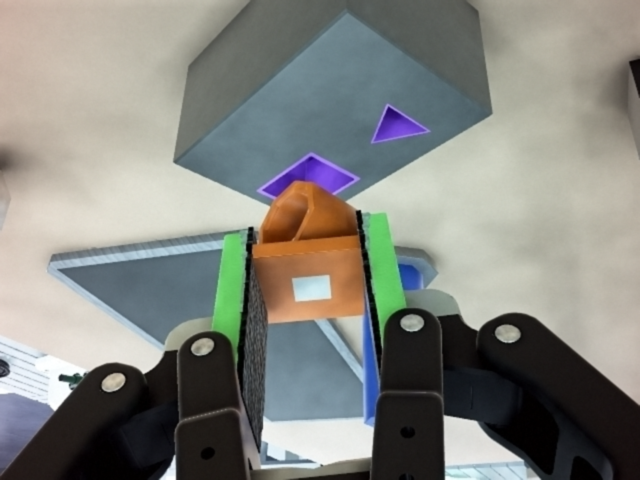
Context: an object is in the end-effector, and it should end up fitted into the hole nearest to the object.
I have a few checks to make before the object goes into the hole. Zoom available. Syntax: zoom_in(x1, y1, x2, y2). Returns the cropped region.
zoom_in(150, 90, 440, 380)
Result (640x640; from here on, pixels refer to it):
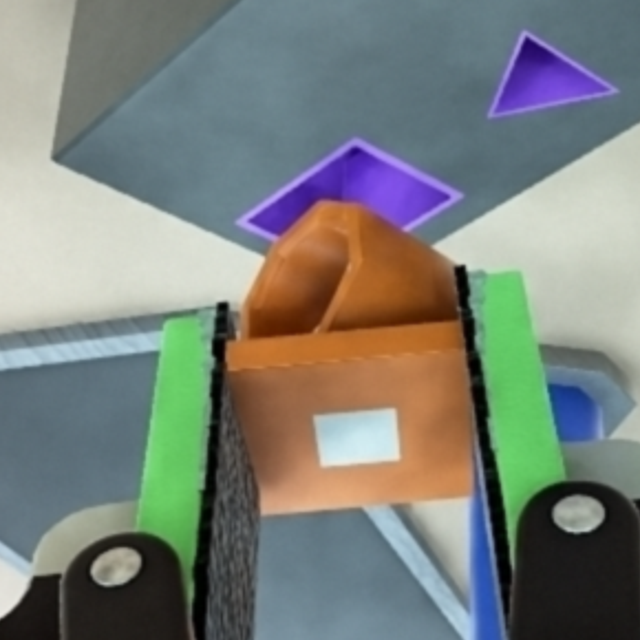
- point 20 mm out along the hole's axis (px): (343, 327)
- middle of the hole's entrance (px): (347, 209)
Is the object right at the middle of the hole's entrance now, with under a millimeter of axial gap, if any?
no
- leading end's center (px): (345, 251)
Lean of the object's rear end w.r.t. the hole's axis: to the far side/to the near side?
near side
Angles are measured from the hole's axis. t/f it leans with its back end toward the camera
true
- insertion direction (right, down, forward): [0.02, -0.87, 0.49]
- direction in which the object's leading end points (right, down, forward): [-0.06, -0.72, 0.69]
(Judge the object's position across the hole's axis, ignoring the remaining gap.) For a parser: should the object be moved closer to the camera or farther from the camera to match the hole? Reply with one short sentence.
It should be moved farther from the camera.
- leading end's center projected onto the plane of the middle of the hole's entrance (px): (348, 175)
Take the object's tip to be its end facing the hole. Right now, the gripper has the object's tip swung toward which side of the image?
Left
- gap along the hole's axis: 12.9 mm
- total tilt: 15°
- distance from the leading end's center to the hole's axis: 8.7 mm
